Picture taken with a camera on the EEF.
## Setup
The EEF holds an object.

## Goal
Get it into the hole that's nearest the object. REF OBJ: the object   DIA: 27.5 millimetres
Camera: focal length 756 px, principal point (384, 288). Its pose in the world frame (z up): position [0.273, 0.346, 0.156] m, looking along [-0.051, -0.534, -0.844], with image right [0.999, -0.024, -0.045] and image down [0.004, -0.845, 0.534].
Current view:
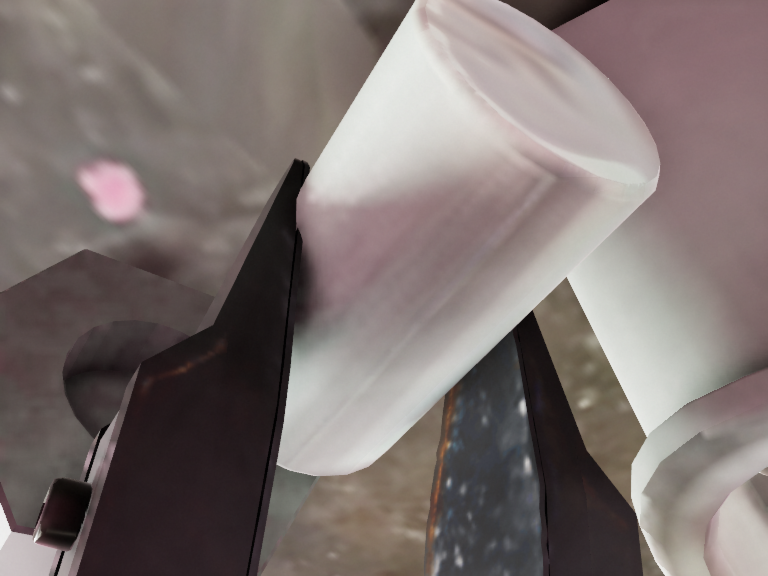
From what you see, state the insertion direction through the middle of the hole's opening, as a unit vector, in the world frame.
[-0.57, -0.82, 0.00]
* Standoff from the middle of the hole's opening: 18 mm

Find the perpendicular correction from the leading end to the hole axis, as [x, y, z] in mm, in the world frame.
[-11.7, 8.1, -6.6]

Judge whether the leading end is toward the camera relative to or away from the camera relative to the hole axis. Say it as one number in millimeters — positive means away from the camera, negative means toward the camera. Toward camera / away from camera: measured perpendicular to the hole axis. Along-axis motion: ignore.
-4

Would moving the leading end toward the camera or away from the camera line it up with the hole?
Away

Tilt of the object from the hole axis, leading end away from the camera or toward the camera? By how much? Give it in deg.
Away, 10°

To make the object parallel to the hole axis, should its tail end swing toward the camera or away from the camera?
Away

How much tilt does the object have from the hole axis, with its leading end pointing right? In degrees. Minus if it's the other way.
1

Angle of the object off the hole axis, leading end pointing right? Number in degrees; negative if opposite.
1
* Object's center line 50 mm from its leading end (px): (535, 94)
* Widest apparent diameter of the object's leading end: 210 px
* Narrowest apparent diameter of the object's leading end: 156 px
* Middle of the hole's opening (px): (162, 392)
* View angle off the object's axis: 43°
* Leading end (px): (302, 385)

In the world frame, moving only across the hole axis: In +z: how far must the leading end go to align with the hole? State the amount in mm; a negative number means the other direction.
-7
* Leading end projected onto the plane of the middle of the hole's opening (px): (239, 466)

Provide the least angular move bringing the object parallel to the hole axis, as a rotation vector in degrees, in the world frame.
[-8, 6, -3]
